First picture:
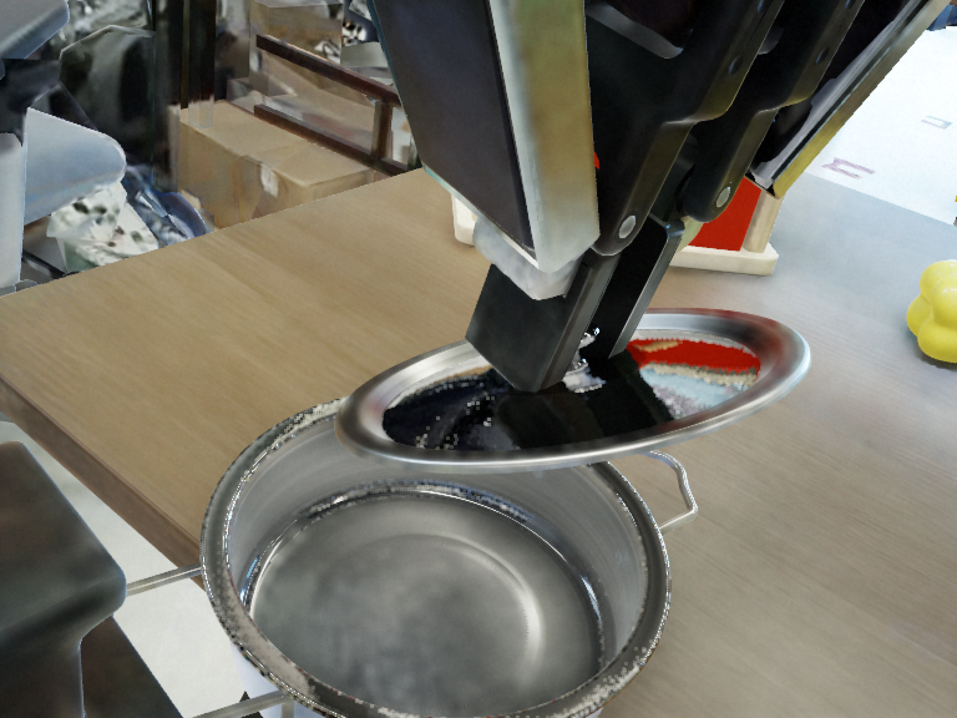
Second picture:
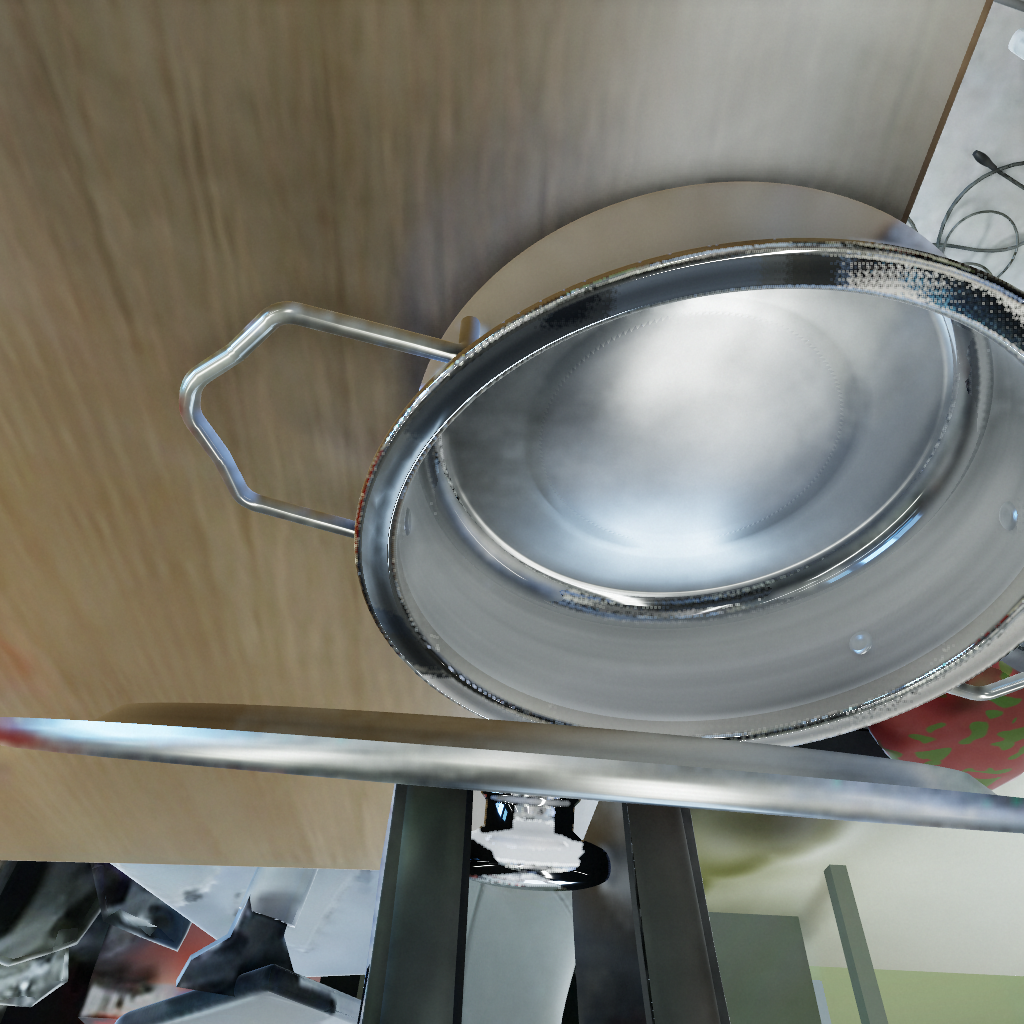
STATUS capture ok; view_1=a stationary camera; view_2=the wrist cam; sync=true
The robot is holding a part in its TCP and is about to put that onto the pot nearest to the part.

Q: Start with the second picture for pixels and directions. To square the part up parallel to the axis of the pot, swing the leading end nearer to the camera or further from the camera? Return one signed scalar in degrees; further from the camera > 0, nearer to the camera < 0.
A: 26
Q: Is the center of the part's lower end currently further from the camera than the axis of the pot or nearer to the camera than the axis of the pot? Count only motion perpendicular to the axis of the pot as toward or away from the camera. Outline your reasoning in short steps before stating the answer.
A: The second picture: leading end at (533, 747), pot at (717, 583)
The first picture: leading end at (565, 385), pot at (443, 526)
Let g be the gap along the axis, d the offset away from the second picture's camera, and s the offset to the right in the second picture
s ≈ -23.8 mm
In the second picture it looks 13.6 mm out along the axis: 0.78 g + 0.62 d + 0.08 s = 13.6
In the first picture it looks 20.2 mm across the axis (right is positive): -0.93 d - 0.36 s = 20.2
Solving: g = 29.8 mm, d = -12.5 mm
=> Nearer
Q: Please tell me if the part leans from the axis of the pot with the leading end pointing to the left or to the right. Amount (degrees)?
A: Right, 8°
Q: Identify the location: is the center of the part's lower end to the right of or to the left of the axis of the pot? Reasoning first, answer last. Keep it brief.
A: Leading end at (533, 747), pot at (717, 583)
Gap along the axis ≈ 29.8 mm
Pushed straight on, it lands at (533, 540)
Its miss has a component of 178.6 px to the left
Scale that way ≈ 7.5 px/mm
Offset = 178.6 / 7.5 = 23.8 mm
=> Left
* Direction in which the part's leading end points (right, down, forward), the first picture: [0.18, 0.95, 0.25]
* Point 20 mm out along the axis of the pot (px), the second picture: (744, 711)
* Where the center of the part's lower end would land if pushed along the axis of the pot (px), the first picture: (538, 488)
